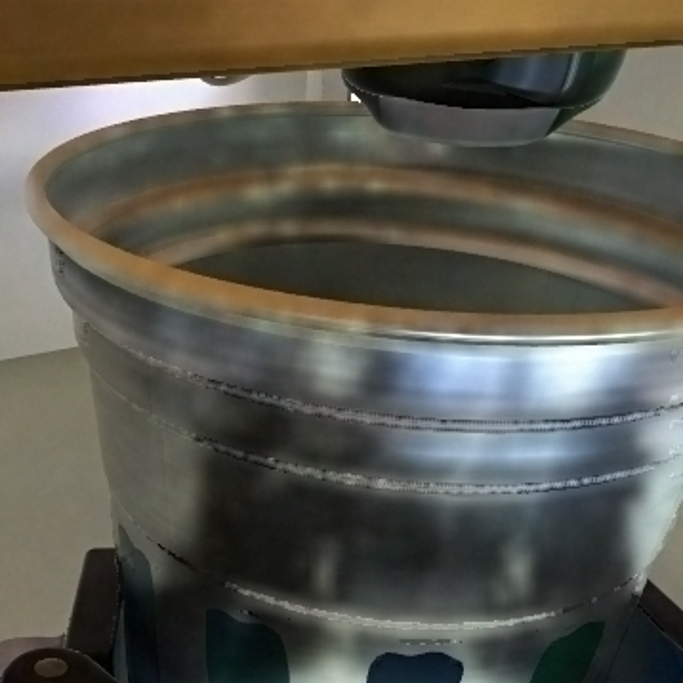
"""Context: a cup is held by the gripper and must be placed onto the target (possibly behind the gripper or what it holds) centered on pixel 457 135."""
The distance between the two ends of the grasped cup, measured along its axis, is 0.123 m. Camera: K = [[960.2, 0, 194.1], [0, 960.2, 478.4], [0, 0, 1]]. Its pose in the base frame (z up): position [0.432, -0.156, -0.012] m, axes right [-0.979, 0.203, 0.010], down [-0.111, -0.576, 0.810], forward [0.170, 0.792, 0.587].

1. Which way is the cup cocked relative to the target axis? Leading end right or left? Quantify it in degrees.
right, 0.5 degrees
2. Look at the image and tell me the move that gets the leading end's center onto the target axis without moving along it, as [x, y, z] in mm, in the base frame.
[-4.5, -3.1, 0.0]
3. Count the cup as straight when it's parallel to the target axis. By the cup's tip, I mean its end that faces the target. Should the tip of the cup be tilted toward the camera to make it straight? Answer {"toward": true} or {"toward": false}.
{"toward": true}
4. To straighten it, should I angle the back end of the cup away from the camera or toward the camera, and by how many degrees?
Away from the camera, 4.4 degrees
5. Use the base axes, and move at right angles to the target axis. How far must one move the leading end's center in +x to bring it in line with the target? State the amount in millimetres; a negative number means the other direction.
-4.5
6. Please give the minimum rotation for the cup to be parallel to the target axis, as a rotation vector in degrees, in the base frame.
[-4, -1, 0]
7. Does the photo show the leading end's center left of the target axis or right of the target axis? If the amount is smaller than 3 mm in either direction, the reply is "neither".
left
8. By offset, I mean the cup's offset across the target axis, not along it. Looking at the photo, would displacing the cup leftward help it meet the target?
No
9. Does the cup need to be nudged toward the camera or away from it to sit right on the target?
Toward it
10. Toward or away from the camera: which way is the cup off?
Away from the camera
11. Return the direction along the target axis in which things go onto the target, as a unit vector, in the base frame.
[0.00, 0.00, -1.00]
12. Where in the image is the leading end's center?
[413, 171]
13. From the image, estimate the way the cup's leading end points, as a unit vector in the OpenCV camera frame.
[0.02, -0.85, -0.53]
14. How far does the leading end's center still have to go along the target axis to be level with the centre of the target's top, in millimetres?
5.5 mm
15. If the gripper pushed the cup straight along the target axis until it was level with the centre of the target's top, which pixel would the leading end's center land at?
[419, 126]
